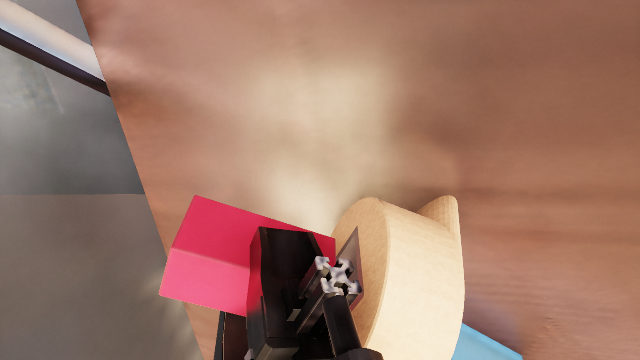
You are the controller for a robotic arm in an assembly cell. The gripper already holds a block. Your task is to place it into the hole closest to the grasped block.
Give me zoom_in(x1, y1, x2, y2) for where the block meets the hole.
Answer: zoom_in(170, 70, 460, 360)
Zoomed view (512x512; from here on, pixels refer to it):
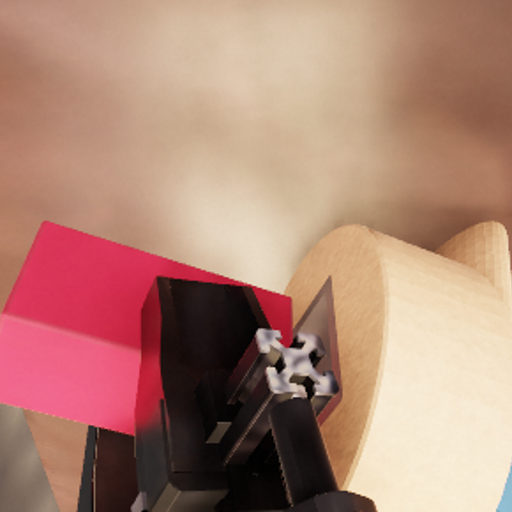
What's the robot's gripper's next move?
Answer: Twist the block 2.1° anticlockwise, as seen from its rear end. Shift the block 1.6 mm toward the top of the picture and 7.7 mm toward the viewer. Then slide it straight in.
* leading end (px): (269,379)
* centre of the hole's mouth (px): (298,380)
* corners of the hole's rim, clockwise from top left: (325,291), (334,395), (270,475), (271,369)
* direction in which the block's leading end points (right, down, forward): [0.92, 0.32, 0.23]
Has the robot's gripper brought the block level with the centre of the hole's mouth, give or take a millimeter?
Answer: no
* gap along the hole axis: 4.2 mm
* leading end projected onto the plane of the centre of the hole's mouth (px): (285,384)
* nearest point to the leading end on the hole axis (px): (281,375)
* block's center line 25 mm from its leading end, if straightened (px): (168,348)
